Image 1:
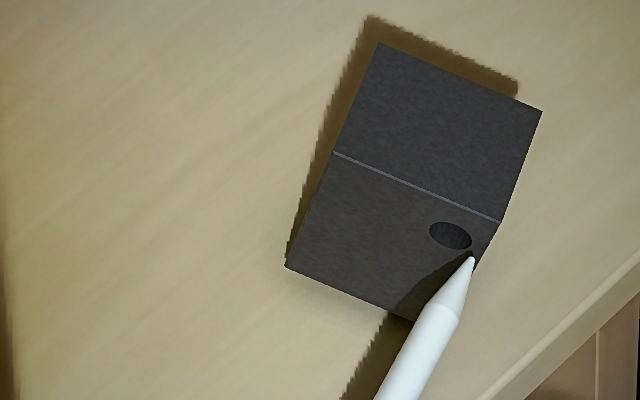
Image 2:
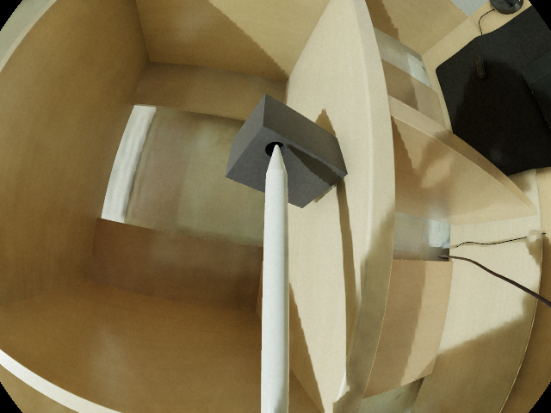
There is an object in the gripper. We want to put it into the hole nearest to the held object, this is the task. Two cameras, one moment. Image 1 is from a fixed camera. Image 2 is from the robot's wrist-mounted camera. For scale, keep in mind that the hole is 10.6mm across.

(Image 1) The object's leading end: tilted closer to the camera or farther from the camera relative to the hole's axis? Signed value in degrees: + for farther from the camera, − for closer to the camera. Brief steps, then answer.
If it were straight, the object would be seen about 58° from end-on
It's seen about 62° from end-on
Its back end leans 62 - 58 = 4° farther from the camera, so its leading end points closer to the camera
=> -4
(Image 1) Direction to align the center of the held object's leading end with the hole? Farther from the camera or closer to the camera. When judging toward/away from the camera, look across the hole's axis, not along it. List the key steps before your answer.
Image 1: leading end at (472, 257), hole at (450, 235)
Image 2: leading end at (276, 145), hole at (275, 149)
Let g be the gap along the axis, d the offset away from image 1's camera, and s the offset to the right in image 1
s ≈ 6.6 mm
In image 1 it looks 2.9 mm out along the axis: 0.84 g + 0.54 d = 2.9
In image 2 it looks 0.5 mm across the axis (right is positive): 0.87 d + 0.49 s = 0.5
Solving: g = 5.5 mm, d = -3.1 mm
=> farther
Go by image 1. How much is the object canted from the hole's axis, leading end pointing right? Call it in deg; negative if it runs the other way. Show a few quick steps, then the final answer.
Leading end at (472, 257)
30 mm back along its center line: (417, 360)
If it were straight, that would be at (433, 362)
The difference has a component of 16.0 px left
At about 4.42 px/mm, that's 16.0 / 4.42 = 3.6 mm
Its back end leans asin(3.6 / 30) = 7° that way, so its leading end points right
=> +7
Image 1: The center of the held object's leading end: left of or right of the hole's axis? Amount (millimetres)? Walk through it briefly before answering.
Leading end at (472, 257), hole at (450, 235)
Gap along the axis ≈ 5.5 mm
Pushed straight in, it lands at (479, 239)
Its miss has a component of 28.3 px right
Scale that way ≈ 4.27 px/mm
Offset = 28.3 / 4.27 = 6.6 mm
=> 6.6 mm right
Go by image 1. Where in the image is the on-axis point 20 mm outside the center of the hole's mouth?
(424, 304)
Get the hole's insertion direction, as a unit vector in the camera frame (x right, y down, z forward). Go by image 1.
[0.33, -0.78, 0.53]
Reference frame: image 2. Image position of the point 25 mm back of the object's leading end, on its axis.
(276, 191)
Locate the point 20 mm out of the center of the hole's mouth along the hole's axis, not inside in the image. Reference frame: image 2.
(275, 179)
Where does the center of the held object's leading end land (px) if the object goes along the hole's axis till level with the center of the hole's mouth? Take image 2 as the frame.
(276, 138)
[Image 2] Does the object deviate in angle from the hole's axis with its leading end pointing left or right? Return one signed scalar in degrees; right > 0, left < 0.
0
